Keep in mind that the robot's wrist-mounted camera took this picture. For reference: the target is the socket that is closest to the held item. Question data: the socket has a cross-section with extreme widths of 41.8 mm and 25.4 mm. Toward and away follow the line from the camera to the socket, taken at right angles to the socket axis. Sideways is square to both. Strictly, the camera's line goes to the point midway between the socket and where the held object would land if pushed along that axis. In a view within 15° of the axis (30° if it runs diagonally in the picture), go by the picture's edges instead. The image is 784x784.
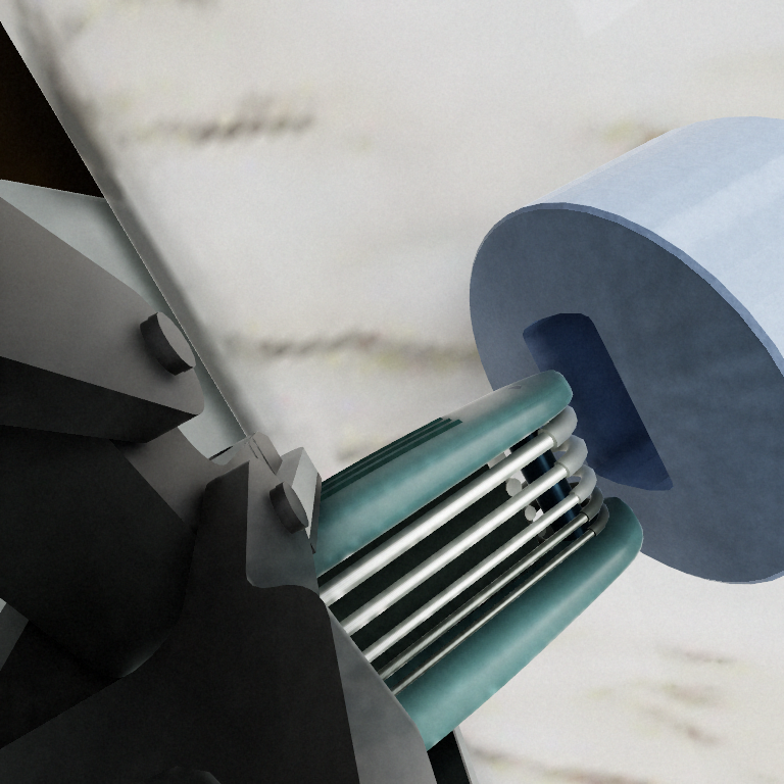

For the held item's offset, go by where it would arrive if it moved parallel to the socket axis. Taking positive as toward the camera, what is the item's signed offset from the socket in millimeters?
+7 mm
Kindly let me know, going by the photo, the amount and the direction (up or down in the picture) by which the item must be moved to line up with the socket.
Up, 7 mm
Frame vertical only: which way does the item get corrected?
Toward the top
